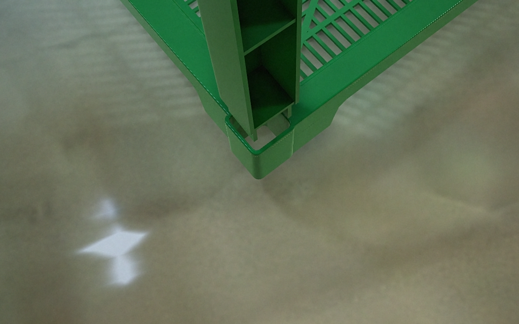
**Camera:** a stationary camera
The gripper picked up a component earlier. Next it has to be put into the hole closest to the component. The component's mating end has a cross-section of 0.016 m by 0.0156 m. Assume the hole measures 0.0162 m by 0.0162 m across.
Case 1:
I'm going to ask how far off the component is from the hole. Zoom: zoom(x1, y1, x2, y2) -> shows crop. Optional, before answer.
zoom(160, 0, 330, 170)
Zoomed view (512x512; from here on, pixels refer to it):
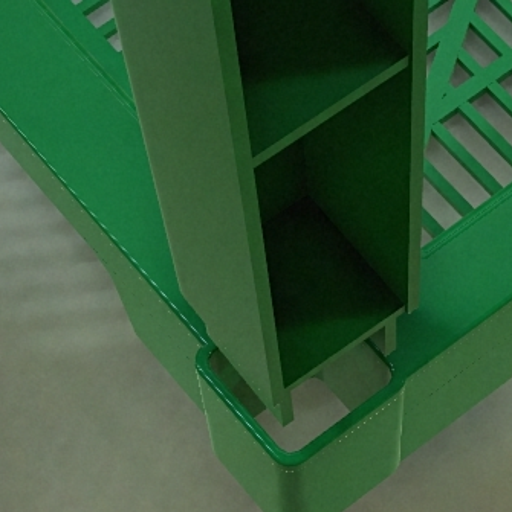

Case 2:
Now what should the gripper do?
It's lined up and straight, so slide it straight in.

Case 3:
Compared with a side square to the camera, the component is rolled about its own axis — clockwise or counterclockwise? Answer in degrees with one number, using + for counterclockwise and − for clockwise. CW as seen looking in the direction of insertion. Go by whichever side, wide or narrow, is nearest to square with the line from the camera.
31

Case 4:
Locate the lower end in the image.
[298, 338]

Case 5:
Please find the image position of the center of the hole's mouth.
[299, 366]

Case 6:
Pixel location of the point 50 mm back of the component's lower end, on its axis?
[269, 85]

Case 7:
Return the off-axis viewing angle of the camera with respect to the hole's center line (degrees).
25 degrees

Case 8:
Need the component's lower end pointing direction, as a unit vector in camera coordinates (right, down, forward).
[0.05, 0.36, 0.93]

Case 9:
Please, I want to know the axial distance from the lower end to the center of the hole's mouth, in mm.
6.9 mm

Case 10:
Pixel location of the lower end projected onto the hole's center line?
[298, 341]

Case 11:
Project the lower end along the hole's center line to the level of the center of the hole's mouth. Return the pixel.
[300, 364]

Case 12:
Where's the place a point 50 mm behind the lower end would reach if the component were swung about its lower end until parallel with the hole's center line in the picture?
[280, 84]
